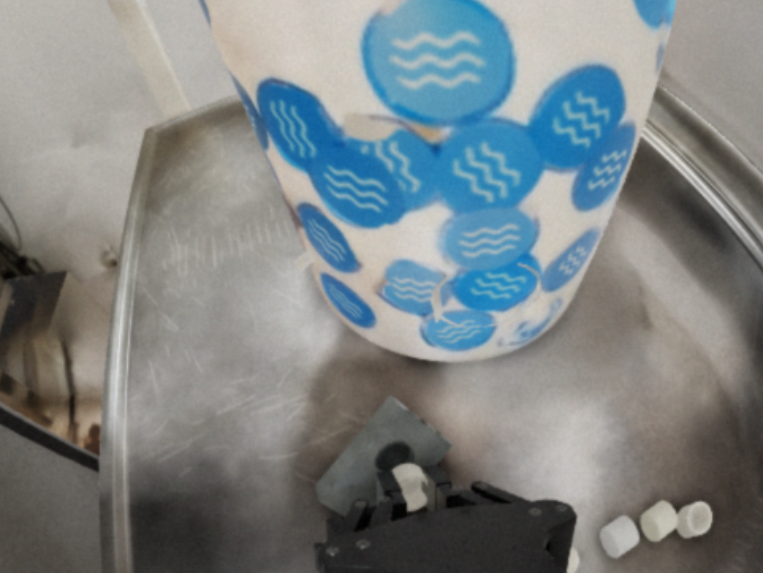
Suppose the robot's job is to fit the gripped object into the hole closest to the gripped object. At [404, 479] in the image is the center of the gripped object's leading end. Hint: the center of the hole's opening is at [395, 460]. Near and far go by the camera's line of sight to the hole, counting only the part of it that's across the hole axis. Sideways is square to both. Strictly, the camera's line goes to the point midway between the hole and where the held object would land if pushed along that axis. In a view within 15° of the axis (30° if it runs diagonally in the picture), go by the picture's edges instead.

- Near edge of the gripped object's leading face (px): [395, 465]
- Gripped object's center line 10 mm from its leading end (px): [409, 489]
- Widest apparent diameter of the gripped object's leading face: 39 px
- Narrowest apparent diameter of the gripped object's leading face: 32 px
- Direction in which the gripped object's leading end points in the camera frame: [-0.03, -0.13, 0.99]
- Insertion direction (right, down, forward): [-0.07, -0.09, 0.99]
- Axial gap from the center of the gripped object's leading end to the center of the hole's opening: 0.6 mm
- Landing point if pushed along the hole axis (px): [404, 479]
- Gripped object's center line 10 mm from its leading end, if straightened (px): [410, 489]
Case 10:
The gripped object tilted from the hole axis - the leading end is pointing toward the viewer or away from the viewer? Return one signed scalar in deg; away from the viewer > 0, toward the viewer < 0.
0
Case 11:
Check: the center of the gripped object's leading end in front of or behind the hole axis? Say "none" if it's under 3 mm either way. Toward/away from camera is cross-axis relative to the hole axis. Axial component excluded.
Behind
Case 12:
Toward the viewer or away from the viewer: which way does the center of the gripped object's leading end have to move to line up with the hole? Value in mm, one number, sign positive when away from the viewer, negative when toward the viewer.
-11.5
